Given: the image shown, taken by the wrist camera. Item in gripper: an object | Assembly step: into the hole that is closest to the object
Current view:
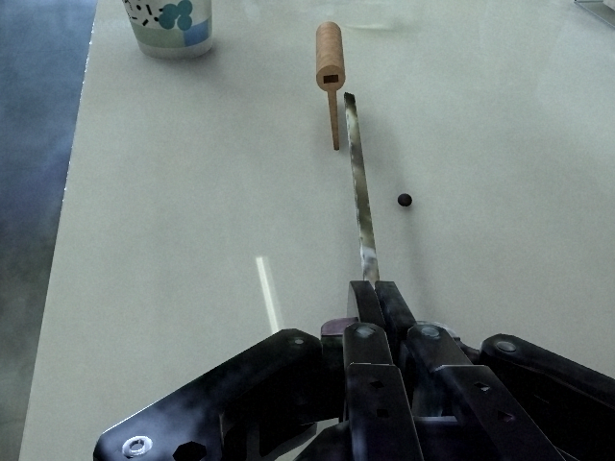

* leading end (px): [349, 94]
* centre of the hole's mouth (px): [330, 79]
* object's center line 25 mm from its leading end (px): [352, 119]
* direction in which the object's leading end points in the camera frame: [0.00, -0.72, 0.69]
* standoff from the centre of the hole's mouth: 7 mm
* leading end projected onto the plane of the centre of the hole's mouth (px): [348, 88]
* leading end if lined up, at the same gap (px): [331, 85]
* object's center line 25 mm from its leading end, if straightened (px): [351, 119]
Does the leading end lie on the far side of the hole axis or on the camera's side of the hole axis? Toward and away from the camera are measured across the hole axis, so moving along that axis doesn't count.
far side
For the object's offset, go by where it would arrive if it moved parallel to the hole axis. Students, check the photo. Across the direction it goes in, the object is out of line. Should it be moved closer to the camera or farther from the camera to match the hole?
Closer
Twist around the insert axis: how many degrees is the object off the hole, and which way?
26°, clockwise
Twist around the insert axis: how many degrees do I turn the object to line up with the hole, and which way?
26°, counterclockwise
